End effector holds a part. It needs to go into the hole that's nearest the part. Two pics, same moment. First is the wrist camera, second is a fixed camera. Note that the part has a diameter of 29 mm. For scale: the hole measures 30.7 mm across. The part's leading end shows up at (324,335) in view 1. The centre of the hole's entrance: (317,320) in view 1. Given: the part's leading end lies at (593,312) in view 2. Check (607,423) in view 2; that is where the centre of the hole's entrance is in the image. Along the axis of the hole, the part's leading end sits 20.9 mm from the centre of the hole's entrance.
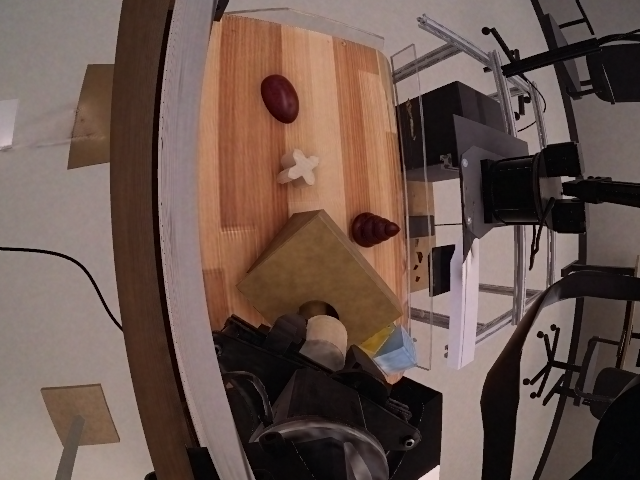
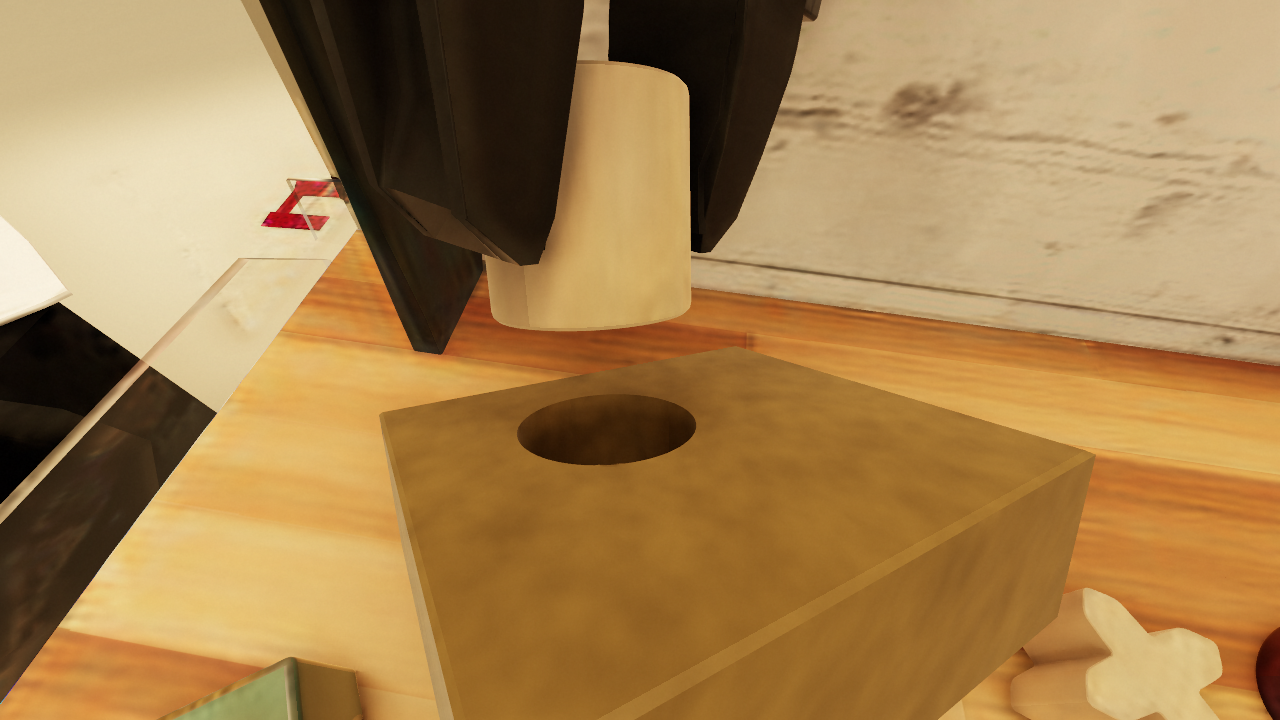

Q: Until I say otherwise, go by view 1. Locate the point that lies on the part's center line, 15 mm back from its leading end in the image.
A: (321,347)

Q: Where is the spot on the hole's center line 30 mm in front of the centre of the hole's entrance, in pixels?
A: (310,342)

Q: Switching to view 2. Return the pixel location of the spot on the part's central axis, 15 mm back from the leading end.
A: (586,207)

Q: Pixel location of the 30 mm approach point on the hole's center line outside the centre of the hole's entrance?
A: (599,247)

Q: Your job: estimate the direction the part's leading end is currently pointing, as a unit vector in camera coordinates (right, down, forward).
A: [0.04, 0.96, 0.26]

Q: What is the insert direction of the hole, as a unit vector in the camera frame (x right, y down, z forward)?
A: [0.03, 0.96, 0.27]

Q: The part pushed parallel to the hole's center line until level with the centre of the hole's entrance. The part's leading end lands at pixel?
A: (599,441)

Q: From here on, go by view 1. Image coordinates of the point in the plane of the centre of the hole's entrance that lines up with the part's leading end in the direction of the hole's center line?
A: (327,320)

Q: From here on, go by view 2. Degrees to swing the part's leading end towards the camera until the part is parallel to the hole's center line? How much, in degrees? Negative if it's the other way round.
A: 0

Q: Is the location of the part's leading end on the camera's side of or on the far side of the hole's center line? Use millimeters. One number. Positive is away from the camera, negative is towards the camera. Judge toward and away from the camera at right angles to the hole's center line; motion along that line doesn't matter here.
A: -7.0

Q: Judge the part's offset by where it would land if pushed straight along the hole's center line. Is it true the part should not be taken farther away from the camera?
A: No

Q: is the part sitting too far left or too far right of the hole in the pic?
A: too far left

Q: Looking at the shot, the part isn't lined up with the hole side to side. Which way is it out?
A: Left

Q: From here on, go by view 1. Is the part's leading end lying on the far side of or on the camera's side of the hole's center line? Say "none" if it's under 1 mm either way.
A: camera's side

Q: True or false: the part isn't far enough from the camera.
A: True
